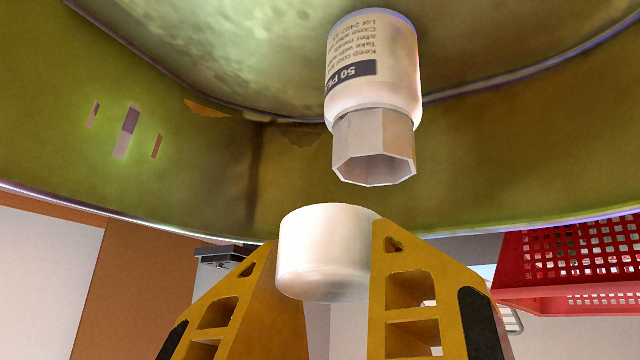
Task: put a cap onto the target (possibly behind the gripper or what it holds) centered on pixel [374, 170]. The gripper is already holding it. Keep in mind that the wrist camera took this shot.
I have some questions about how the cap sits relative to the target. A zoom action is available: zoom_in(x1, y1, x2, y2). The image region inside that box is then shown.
zoom_in(220, 90, 490, 360)
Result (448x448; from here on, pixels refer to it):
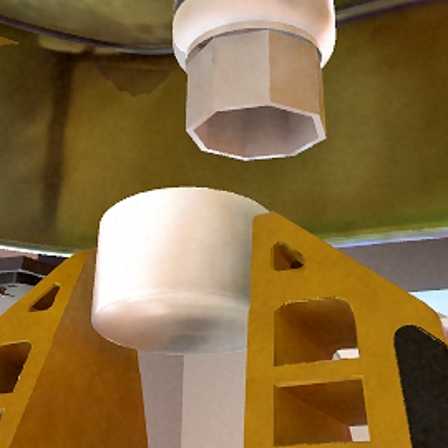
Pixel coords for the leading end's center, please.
(188, 230)
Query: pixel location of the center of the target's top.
(256, 134)
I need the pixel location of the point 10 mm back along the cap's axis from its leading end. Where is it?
(187, 278)
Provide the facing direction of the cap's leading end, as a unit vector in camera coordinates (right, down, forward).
[0.02, -0.83, 0.55]
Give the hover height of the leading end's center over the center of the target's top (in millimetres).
21.2 mm
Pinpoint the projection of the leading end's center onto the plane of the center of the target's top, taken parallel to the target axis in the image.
(191, 131)
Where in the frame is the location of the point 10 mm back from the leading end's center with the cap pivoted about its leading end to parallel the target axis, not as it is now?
(186, 281)
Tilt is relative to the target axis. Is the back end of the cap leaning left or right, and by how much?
Right, 2°
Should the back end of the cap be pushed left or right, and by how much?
Left, 2°
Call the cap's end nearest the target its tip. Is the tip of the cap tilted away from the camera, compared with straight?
Yes
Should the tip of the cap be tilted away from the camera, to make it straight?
No
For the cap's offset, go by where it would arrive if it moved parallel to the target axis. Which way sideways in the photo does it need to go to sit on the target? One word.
right
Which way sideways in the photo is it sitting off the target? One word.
left
